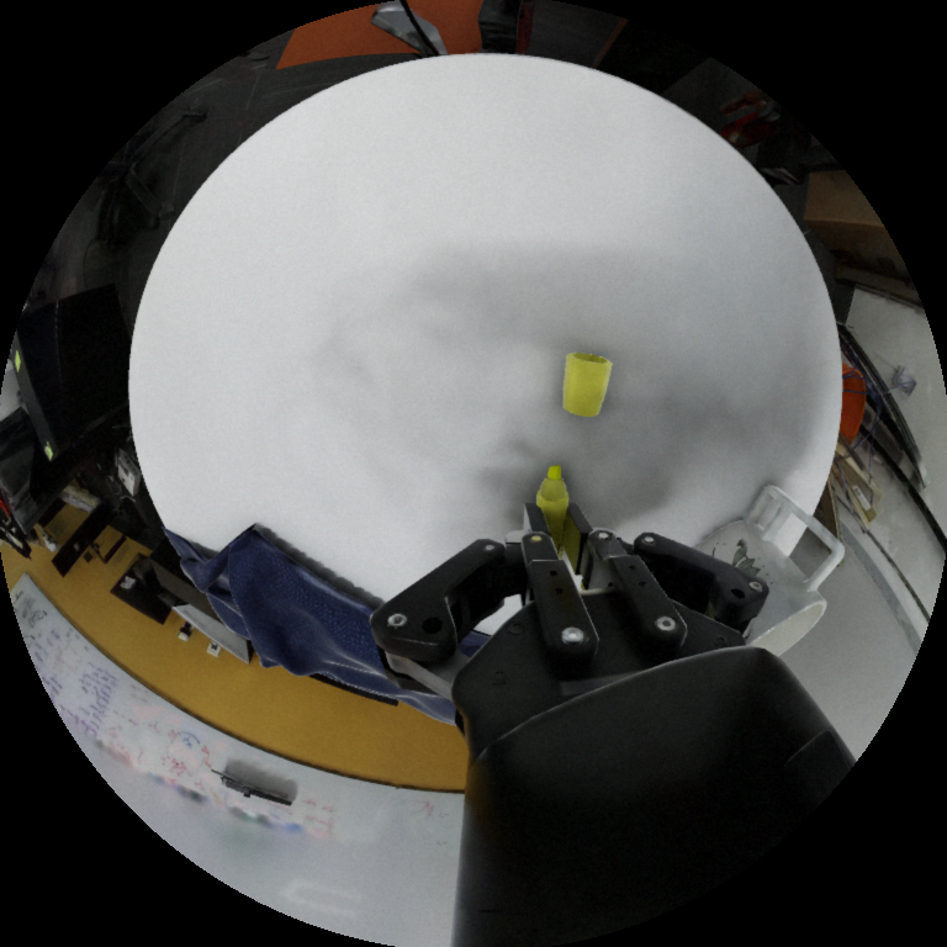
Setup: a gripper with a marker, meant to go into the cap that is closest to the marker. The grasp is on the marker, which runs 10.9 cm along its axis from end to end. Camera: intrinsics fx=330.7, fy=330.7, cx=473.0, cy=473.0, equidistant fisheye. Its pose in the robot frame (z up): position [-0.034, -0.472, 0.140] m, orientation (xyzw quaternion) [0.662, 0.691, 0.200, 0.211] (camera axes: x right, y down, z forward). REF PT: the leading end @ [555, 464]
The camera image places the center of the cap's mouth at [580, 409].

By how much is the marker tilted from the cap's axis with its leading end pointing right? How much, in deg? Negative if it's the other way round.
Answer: -7
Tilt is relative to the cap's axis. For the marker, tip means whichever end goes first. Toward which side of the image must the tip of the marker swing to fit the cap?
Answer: Right
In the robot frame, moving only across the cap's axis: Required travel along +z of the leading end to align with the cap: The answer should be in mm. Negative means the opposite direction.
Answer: +0.6
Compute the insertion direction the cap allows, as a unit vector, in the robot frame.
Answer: [-1.00, 0.00, 0.00]
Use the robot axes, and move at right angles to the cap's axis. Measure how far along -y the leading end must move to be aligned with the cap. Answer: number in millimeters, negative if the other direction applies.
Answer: -6.6
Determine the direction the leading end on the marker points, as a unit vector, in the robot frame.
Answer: [-0.98, -0.07, -0.20]
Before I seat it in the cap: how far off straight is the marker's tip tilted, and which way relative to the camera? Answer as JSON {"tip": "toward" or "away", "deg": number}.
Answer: {"tip": "away", "deg": 9}
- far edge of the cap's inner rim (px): [581, 403]
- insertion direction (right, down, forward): [0.04, -0.83, -0.55]
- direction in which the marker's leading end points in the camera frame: [-0.03, -0.92, -0.38]
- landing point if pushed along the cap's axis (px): [566, 407]
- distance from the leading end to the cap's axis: 6.6 mm
